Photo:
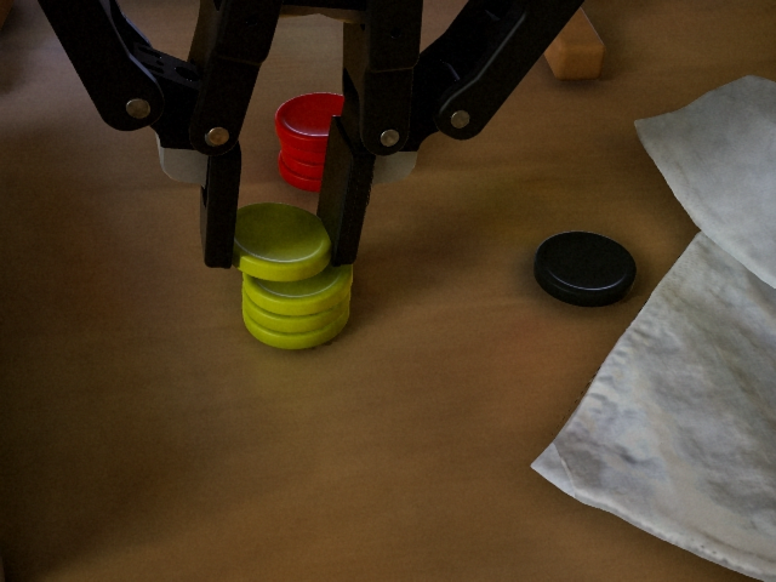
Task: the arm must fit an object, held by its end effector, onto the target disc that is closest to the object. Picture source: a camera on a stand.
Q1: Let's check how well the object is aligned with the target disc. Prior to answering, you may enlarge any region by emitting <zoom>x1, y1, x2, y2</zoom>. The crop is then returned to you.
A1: <zoom>160, 150, 390, 380</zoom>
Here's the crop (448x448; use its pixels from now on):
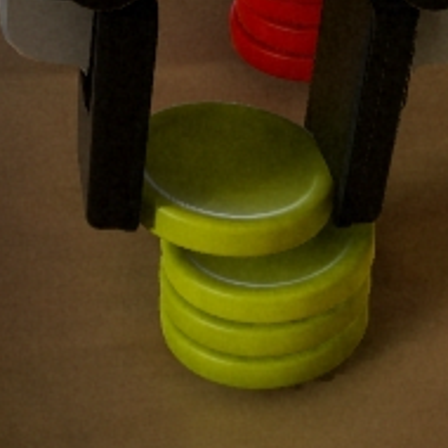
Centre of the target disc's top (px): [267, 225]
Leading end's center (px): [225, 192]
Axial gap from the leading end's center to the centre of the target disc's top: 6 mm
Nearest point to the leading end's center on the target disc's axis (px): [265, 194]
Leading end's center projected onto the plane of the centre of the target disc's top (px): [228, 222]
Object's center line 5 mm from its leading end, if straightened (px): [223, 165]
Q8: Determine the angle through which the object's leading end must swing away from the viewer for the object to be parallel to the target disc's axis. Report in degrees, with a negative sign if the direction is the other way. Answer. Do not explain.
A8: 2
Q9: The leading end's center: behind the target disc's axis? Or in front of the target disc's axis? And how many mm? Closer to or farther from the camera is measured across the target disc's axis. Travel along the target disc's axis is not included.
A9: 1 mm behind
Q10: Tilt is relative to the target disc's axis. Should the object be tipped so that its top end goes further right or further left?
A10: left
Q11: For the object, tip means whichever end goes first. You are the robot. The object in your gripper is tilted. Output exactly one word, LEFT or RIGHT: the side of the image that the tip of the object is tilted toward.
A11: LEFT
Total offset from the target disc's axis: 6 mm
